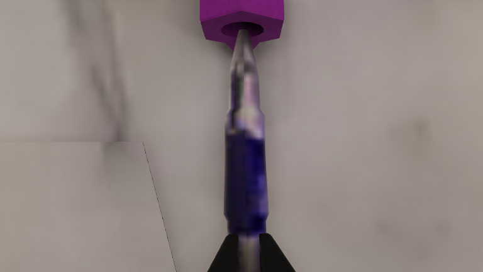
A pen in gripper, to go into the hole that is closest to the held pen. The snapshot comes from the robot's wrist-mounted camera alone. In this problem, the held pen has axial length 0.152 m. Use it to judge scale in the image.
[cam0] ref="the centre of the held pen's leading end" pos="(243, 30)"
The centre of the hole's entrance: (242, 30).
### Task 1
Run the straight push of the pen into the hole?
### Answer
No. Shift the pen 1.7 mm away from the camera. Then push it straight in.
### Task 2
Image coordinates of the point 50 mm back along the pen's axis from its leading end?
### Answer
(246, 197)
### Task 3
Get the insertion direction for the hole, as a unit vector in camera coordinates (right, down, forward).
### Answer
[-0.01, -0.99, 0.11]
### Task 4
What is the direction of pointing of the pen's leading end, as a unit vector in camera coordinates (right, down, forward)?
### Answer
[-0.02, -1.00, 0.08]
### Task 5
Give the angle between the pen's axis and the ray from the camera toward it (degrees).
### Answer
69.3°
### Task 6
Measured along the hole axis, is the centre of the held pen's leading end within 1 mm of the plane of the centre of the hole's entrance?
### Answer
Yes
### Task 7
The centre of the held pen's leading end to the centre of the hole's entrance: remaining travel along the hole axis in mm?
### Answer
0.7 mm
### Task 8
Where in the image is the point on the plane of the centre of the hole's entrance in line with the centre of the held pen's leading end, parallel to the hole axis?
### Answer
(243, 28)
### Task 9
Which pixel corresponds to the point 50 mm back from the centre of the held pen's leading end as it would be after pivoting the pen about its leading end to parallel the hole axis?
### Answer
(245, 197)
